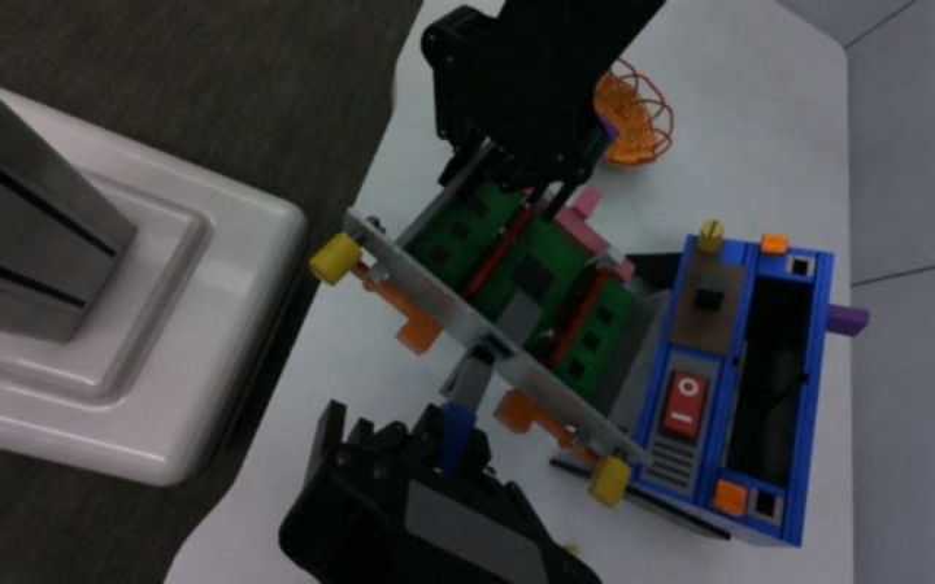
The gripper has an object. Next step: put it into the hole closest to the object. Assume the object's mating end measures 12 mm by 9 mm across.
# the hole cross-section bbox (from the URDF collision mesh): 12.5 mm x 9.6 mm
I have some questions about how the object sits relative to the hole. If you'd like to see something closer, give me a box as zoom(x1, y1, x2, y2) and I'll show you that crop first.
zoom(360, 270, 560, 470)
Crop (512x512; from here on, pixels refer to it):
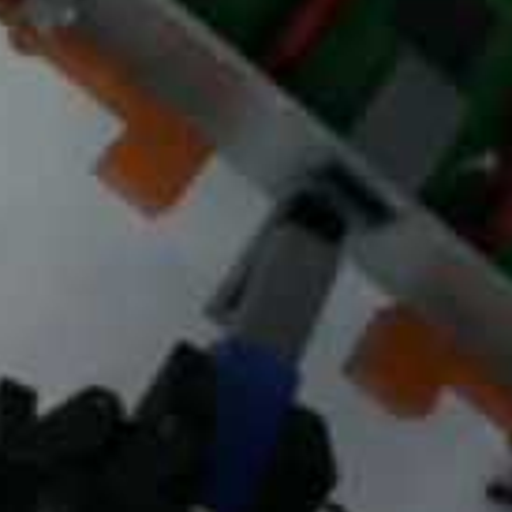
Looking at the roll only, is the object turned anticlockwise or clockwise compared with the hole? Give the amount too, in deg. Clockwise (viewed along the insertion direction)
1° clockwise
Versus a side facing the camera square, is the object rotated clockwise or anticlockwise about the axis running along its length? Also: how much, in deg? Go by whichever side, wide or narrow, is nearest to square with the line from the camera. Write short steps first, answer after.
Across its leading end, its midline runs from (284, 223) to (335, 253)
Square to the camera, that would run from (282, 225) to (338, 251)
So it's rolled about 18° clockwise
Final answer: 18° clockwise
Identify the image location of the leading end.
(310, 238)
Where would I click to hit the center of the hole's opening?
(352, 196)
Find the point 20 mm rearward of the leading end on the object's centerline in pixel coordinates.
(264, 340)
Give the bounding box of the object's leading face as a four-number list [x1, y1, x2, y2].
[276, 219, 344, 256]
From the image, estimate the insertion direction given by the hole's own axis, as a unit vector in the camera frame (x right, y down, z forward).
[0.54, -0.71, 0.46]
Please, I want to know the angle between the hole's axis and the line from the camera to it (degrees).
67
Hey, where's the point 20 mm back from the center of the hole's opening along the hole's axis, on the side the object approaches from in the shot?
(295, 282)
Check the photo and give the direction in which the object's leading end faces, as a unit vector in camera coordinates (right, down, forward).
[0.41, -0.80, 0.43]
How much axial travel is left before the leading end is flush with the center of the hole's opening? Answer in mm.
12.2 mm
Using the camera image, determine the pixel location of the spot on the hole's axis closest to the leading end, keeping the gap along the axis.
(318, 248)
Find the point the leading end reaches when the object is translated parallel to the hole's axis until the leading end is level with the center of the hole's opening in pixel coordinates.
(345, 186)
